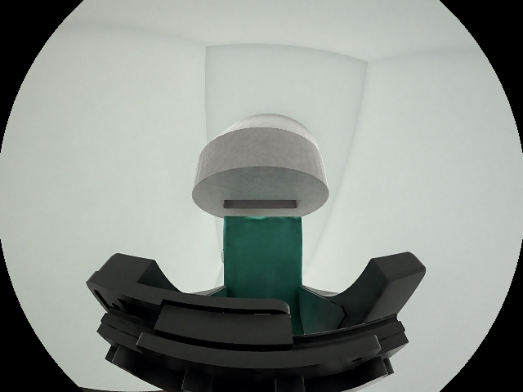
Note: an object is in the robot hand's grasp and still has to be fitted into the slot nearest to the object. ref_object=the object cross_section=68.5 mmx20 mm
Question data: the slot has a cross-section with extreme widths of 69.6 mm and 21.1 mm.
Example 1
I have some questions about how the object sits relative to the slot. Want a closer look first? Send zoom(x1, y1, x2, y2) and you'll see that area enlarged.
zoom(220, 170, 370, 320)
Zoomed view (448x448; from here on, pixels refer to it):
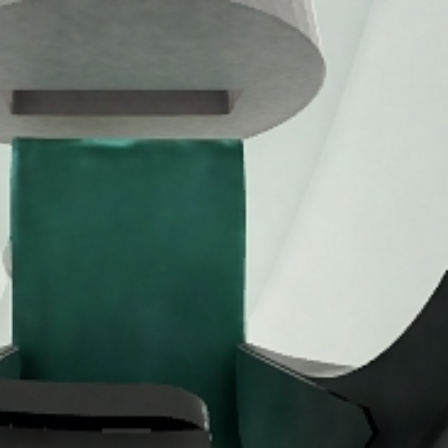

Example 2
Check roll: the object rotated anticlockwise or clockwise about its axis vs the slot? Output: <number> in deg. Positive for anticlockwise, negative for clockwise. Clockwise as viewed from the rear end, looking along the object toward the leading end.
0

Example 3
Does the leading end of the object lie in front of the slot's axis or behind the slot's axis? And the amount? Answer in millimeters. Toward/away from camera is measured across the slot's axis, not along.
behind, 10.4 mm

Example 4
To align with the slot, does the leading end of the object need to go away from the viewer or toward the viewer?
toward

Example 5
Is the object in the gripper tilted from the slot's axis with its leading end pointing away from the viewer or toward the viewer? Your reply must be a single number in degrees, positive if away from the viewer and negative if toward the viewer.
-1

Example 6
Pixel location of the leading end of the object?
[127, 147]

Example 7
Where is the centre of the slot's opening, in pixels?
[121, 103]

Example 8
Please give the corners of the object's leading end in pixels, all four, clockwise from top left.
[11, 136], [243, 137], [229, 155], [22, 154]

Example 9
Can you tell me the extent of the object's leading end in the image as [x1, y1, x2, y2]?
[11, 136, 243, 155]

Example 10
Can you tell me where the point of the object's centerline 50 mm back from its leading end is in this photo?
[127, 311]

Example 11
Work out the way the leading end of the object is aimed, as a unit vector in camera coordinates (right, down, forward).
[0.00, -0.92, 0.40]

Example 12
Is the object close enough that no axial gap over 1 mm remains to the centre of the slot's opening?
no

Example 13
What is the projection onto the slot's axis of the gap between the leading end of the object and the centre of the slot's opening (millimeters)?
10.5 mm

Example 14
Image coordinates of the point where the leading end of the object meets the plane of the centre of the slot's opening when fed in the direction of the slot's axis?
[126, 115]

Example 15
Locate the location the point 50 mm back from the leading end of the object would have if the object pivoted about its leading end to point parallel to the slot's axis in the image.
[129, 311]
